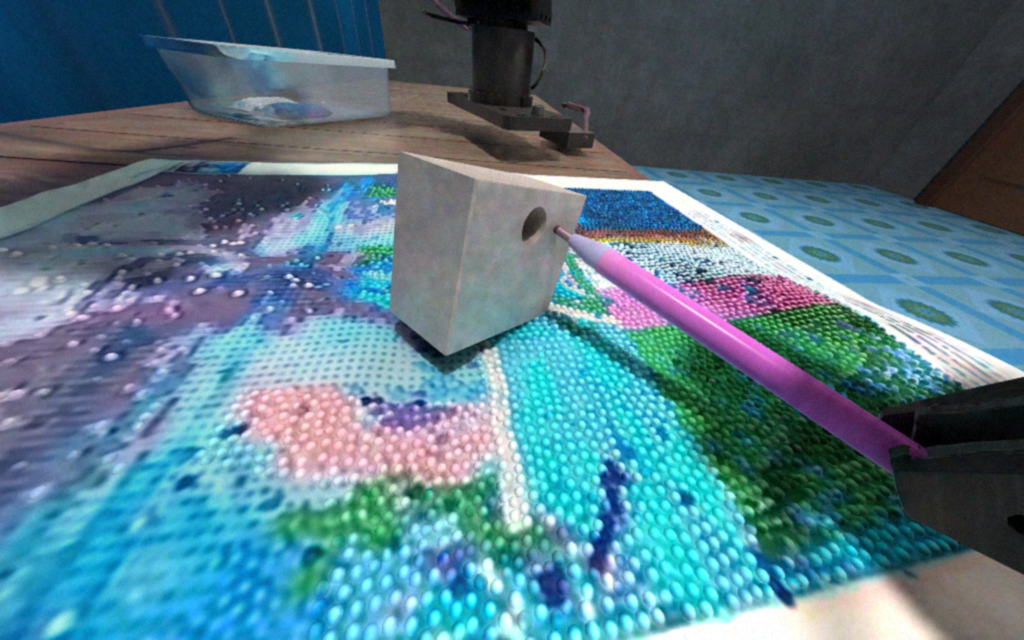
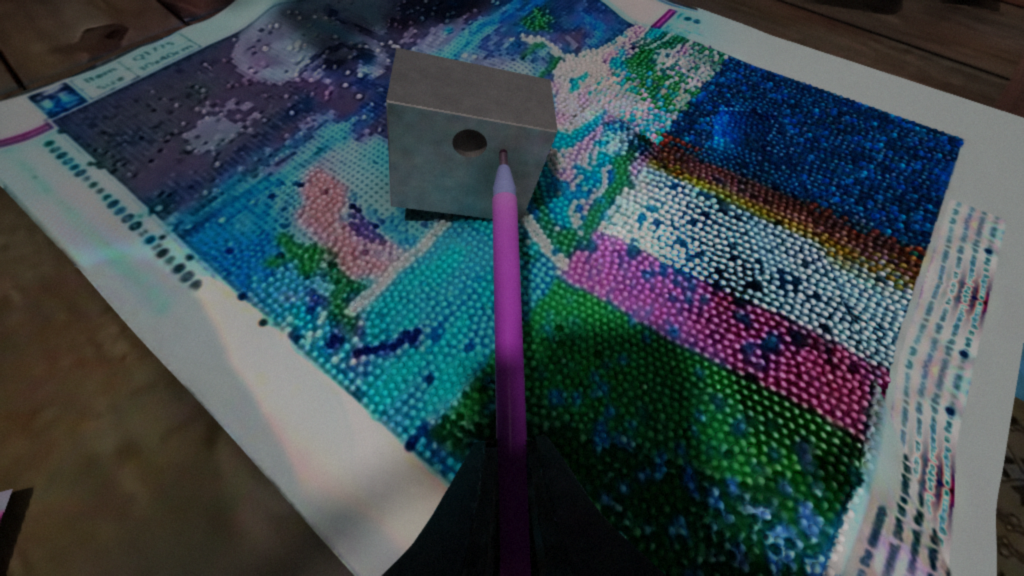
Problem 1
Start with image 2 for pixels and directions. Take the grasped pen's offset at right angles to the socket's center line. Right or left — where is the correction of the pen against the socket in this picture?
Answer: Left
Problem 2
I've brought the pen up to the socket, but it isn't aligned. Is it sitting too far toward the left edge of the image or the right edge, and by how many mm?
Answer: The right edge, 10.0 mm
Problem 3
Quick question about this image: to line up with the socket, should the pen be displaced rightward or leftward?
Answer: It should be displaced leftward.
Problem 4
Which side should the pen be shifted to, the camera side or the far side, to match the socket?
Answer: The camera side, 2.2 mm.
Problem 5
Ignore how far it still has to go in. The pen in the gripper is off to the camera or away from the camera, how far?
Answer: Away from the camera, 2.2 mm.
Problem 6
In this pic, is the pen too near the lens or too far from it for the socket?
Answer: Too far
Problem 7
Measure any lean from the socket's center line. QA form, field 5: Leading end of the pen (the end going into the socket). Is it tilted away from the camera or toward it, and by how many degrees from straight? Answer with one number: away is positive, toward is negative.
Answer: -11°
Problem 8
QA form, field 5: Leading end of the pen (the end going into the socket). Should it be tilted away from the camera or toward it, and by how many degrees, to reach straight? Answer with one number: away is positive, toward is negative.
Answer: 11°
